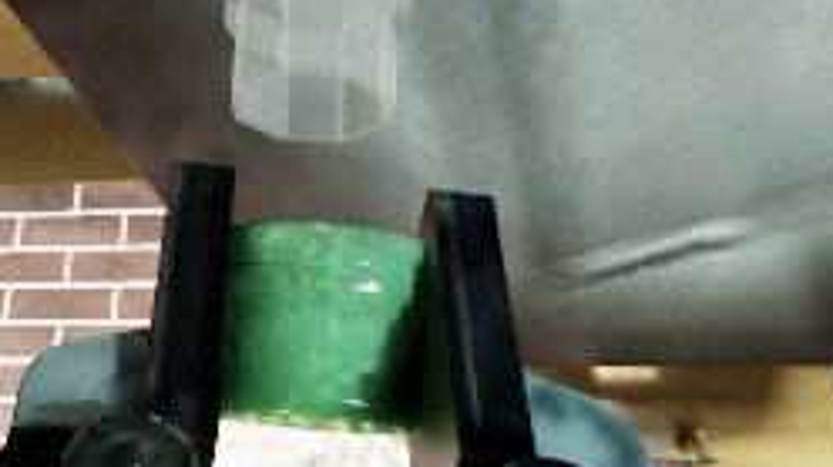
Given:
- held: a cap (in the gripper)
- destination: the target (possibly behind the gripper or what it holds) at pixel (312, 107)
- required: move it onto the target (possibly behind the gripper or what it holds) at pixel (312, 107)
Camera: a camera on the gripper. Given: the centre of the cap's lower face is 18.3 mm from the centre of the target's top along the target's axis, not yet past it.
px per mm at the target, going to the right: 8.2
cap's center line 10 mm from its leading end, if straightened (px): (319, 330)

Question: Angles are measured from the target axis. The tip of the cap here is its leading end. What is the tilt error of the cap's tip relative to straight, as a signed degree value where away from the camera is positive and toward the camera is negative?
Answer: -10°

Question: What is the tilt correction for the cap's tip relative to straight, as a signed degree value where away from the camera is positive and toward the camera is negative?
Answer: +10°
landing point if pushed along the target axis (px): (326, 99)
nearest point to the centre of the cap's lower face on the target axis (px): (307, 250)
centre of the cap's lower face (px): (322, 244)
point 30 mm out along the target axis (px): (304, 350)
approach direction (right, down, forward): [0.07, -0.87, 0.49]
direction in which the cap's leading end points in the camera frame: [0.08, -0.94, 0.32]

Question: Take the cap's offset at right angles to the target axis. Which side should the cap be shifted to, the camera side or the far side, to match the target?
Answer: The far side, 2.3 mm.
